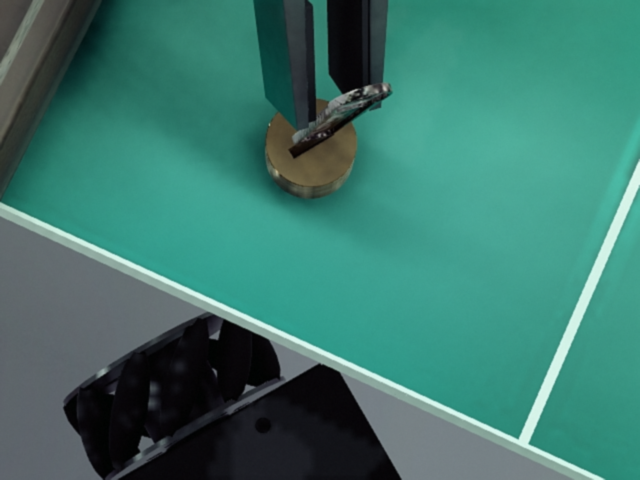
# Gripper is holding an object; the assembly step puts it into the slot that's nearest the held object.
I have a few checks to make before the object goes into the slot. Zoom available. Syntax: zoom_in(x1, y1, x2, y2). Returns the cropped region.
zoom_in(240, 50, 390, 200)
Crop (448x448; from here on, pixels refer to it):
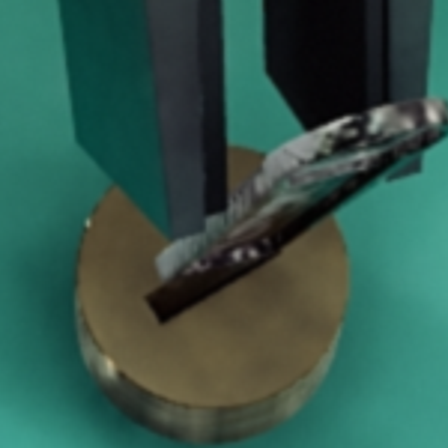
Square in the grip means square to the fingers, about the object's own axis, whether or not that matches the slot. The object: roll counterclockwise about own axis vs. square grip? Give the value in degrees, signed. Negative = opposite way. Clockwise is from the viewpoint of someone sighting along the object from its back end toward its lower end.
-1
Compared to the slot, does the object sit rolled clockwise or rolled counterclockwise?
clockwise
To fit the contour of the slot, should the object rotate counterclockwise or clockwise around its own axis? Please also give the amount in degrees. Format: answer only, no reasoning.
13 deg counterclockwise
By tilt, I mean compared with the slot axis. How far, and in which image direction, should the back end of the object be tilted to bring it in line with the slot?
17° to the left
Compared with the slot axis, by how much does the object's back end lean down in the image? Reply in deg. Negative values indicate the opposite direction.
-1
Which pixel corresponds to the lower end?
(217, 254)
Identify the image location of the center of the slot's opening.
(213, 274)
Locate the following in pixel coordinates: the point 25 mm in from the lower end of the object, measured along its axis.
(291, 197)
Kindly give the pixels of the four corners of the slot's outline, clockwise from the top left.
(143, 296), (264, 225), (282, 253), (161, 325)
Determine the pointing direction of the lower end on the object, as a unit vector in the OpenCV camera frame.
[-0.32, 0.18, 0.93]
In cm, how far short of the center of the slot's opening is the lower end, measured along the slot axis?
Can't tell exactly when looking along the axis: about 0.00 to 2.40 cm. A look from the side would help.
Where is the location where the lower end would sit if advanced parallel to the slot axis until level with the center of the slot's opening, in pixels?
(215, 271)
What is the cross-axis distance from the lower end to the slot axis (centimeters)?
0.05
